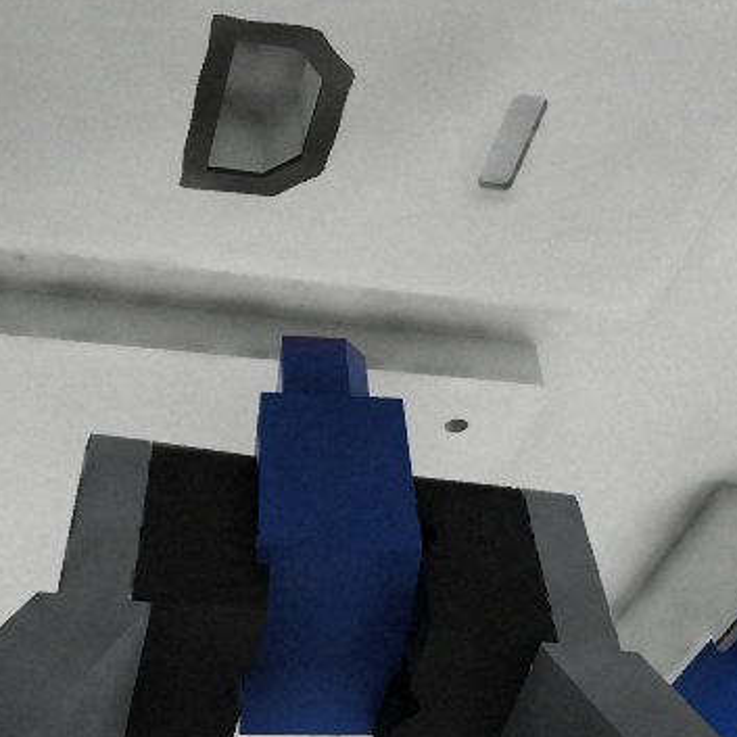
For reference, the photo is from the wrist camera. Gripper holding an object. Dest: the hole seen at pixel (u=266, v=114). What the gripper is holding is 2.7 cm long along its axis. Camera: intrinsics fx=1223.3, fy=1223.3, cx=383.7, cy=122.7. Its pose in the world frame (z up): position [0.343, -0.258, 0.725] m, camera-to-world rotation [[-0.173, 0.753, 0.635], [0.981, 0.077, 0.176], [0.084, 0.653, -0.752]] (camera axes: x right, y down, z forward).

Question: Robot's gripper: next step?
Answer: Swing the object's tail end 12 degrees away from the camera, pivoting on its leading end. Move the object 4 mm left and 12 mm toward the camera. Then push it straight in.
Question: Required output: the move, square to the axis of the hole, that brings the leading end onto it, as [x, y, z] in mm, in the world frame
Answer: [-11.3, -5.6, 0.0]
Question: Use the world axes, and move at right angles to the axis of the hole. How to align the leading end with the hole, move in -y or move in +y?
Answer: -y
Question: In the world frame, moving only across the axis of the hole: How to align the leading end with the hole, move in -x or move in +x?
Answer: -x
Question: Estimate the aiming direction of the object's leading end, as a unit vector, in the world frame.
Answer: [0.20, 0.04, -0.98]
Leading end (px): [316, 406]
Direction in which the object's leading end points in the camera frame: [-0.08, -0.48, 0.87]
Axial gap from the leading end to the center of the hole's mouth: 29 mm
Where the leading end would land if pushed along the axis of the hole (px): [305, 194]
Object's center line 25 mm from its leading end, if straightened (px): [329, 665]
